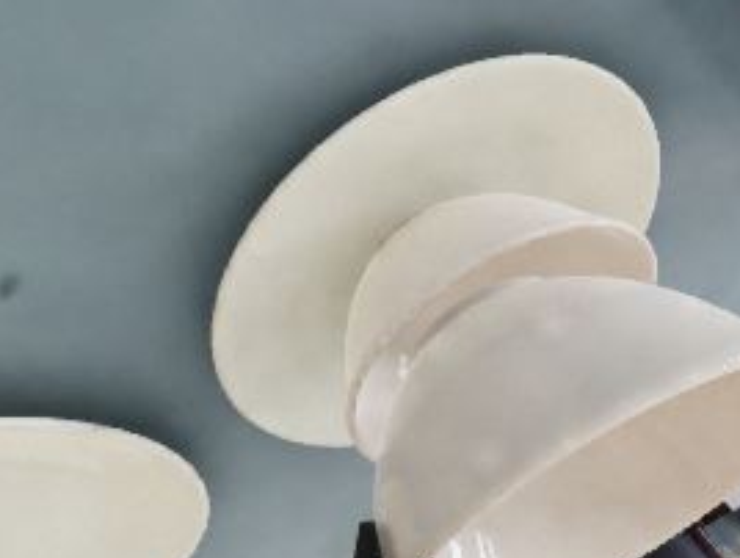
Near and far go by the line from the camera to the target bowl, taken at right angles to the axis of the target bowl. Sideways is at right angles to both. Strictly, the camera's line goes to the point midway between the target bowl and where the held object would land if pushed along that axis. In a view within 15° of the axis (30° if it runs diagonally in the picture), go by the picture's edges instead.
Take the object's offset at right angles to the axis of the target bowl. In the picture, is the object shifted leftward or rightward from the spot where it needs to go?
It's shifted leftward.
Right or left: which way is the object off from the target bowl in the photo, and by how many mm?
Left, 1.9 mm
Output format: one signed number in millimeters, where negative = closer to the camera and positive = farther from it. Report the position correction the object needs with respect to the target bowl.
27.1
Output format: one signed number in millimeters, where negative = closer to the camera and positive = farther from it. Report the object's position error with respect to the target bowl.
-27.1
